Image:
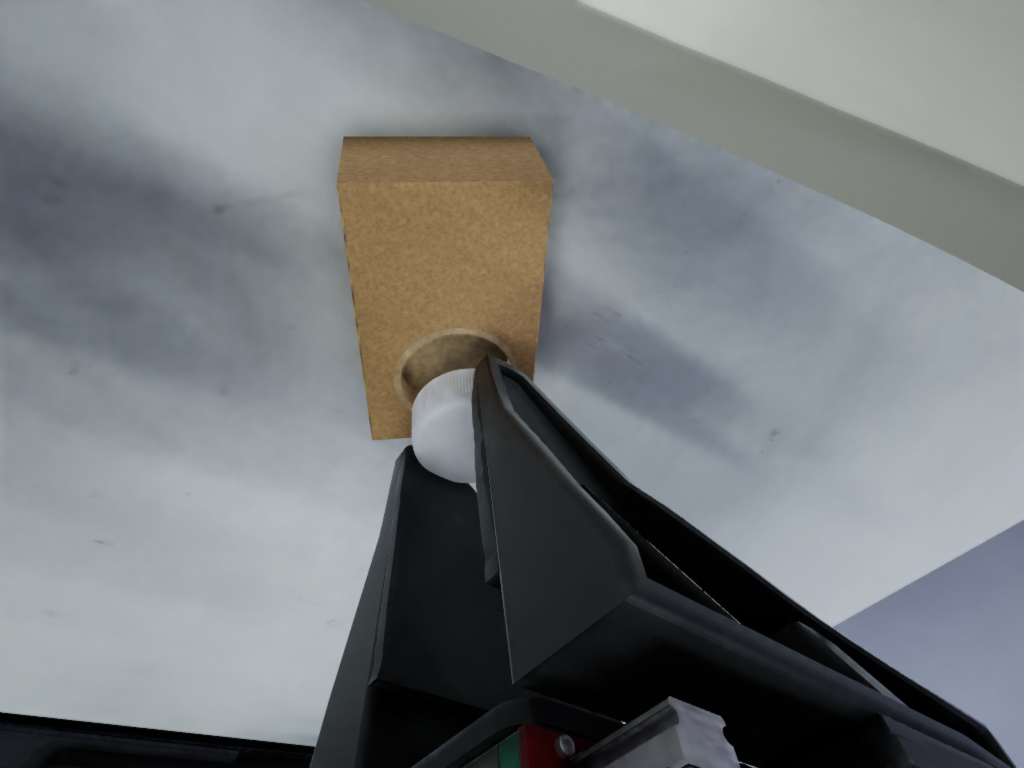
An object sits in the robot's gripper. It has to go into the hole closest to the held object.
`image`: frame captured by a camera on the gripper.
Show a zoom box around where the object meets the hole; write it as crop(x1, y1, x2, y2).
crop(360, 310, 560, 510)
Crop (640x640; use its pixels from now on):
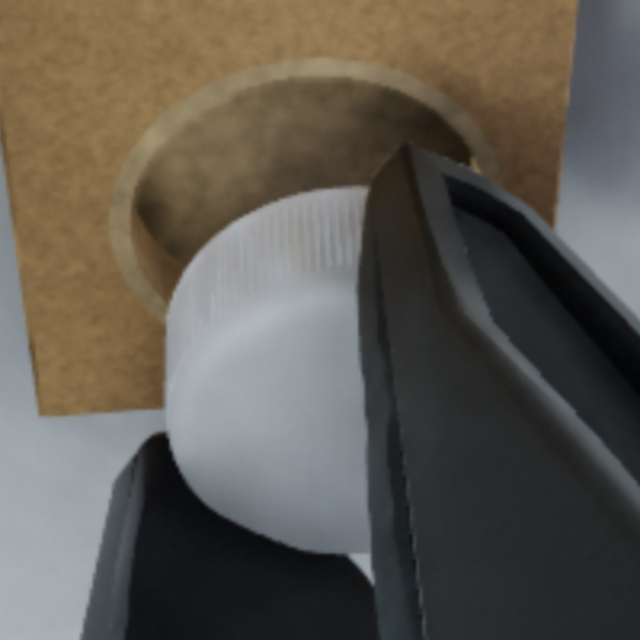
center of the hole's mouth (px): (309, 220)
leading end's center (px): (350, 330)
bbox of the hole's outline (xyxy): [130, 76, 484, 348]
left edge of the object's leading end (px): (168, 351)
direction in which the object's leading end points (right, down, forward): [-0.10, -0.62, 0.78]
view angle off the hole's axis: 40°
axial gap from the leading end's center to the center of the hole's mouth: 0.0121 m
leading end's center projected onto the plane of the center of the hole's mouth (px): (335, 230)
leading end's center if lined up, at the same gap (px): (323, 320)
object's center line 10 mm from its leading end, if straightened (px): (364, 422)
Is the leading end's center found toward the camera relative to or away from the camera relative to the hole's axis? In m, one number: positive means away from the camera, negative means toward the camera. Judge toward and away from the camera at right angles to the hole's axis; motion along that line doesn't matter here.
0.0015
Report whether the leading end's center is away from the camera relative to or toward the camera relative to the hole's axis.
away
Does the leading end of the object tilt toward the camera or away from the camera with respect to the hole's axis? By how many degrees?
away, 2°
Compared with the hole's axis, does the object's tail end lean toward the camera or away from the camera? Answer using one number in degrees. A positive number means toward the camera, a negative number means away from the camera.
2
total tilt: 4°
